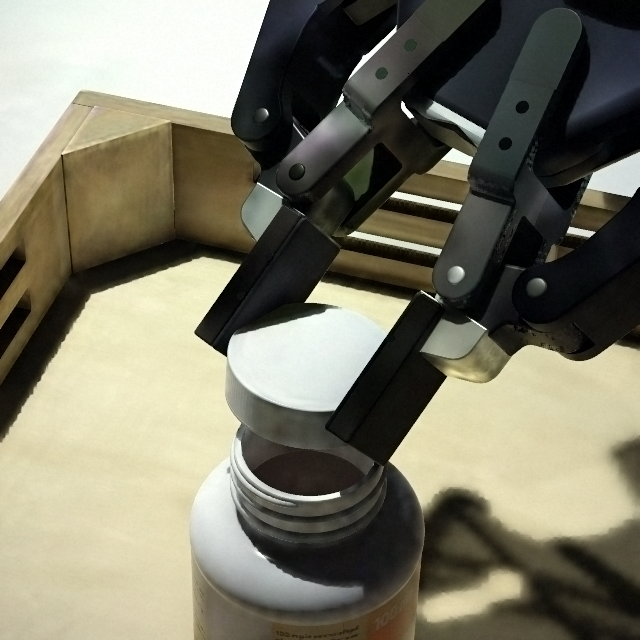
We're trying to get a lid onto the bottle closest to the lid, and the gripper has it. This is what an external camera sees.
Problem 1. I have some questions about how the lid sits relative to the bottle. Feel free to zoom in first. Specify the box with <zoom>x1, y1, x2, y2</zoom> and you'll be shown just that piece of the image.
<zoom>160, 220, 490, 550</zoom>
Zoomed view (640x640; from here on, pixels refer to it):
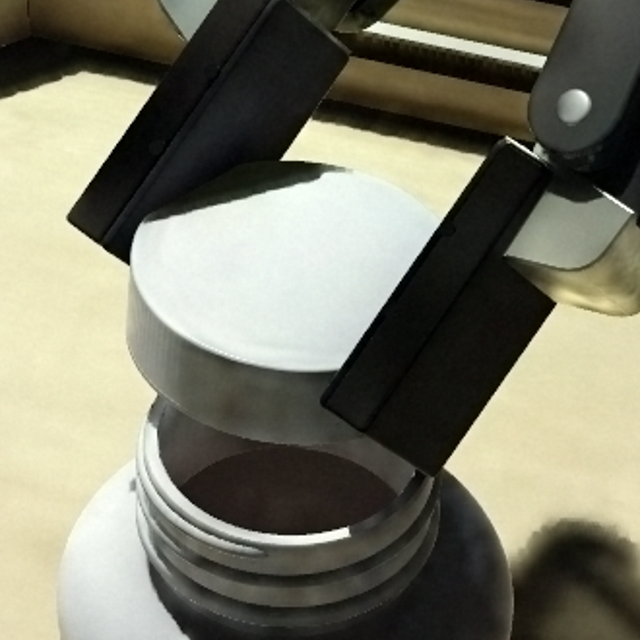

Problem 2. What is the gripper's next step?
Swing the lid's tail end 2.6° to the left and 3.9° toward the viewer, pivoting on its lower end. Move the lid 12.6 mm toward the viewer. Then guide it straight on.

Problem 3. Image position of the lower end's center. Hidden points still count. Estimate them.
(291, 334)

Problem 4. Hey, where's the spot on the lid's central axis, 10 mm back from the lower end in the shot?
(297, 269)

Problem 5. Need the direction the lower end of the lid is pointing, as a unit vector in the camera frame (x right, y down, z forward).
[-0.07, 0.79, 0.61]

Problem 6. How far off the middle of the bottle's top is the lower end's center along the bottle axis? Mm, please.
4.8 mm

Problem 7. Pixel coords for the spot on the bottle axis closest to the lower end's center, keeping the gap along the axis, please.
(290, 409)

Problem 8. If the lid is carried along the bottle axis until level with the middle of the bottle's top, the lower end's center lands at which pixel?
(291, 363)
